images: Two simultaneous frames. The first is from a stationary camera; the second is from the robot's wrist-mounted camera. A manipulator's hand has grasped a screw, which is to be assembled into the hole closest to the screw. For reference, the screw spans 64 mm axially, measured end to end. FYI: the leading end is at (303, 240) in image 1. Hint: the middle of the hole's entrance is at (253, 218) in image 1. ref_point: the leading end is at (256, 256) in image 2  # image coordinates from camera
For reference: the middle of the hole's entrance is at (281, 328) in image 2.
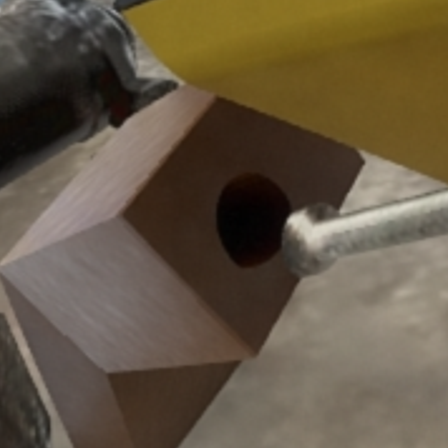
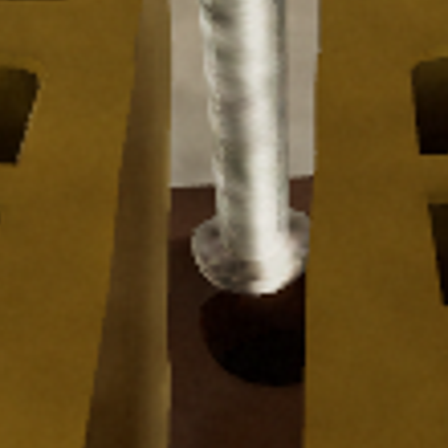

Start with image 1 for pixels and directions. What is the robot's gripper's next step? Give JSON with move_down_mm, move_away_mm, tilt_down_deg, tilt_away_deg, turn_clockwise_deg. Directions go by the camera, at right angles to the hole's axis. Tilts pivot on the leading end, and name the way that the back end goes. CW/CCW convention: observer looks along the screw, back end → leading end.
{"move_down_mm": -4.3, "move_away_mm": -3.6, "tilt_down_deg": -2, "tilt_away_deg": 0, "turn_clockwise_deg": 0}
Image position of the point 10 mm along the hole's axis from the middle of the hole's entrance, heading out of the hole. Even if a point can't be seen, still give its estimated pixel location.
(313, 198)
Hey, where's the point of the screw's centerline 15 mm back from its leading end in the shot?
(405, 217)
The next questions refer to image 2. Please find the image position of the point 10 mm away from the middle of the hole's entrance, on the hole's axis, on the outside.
(277, 286)
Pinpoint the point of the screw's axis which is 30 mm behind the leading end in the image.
(248, 80)
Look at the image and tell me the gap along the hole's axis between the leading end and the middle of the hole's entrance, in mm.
3 mm
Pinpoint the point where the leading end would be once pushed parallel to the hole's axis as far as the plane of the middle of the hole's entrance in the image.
(257, 270)
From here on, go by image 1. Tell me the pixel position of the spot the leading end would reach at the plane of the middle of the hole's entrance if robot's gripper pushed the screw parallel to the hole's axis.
(284, 246)
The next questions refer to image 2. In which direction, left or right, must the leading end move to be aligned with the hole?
Right
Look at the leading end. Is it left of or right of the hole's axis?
Left
